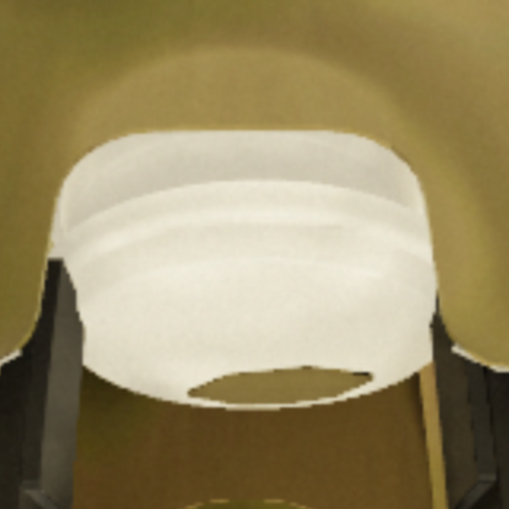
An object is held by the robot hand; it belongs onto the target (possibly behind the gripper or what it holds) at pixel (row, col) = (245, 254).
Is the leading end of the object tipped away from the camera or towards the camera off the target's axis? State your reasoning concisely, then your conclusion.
Leading end at [256, 299]
10 mm back along its center line: [257, 342]
If it were straight, that would be at [256, 340]
The difference has a component of 2.7 px away from the camera
At about 2.36 px/mm, that's 2.7 / 2.36 = 1.1 mm
Its back end leans asin(1.1 / 10) = 6° that way, so its leading end points towards the camera
Final answer: Towards

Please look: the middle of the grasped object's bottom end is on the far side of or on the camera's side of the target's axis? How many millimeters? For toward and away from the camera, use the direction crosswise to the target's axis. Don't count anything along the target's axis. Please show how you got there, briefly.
Leading end at [256, 299], target at [254, 245]
Gap along the axis ≈ 11.7 mm
Pushed straight on, it lands at [256, 254]
Its miss has a component of 8.9 px away from the camera
Scale that way ≈ 2.67 px/mm
Offset = 8.9 / 2.67 = 3.3 mm
Final answer: Far side, 3.3 mm

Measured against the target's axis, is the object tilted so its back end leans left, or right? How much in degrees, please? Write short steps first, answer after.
Leading end at [256, 299]
10 mm back along its center line: [257, 342]
If it were straight, that would be at [256, 340]
The difference has a component of 0.1 px right
At about 4.84 px/mm, that's 0.1 / 4.84 = 0.0 mm
Its back end leans asin(0.0 / 10) = 0° that way
Final answer: 0°

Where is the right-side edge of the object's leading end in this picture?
[465, 297]

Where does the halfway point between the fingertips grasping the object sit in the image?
[256, 284]

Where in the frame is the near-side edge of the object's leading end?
[256, 178]

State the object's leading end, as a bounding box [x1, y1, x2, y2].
[42, 179, 470, 373]

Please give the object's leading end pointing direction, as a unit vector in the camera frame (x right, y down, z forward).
[-0.02, -0.92, 0.39]

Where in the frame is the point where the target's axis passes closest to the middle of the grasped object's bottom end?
[255, 290]
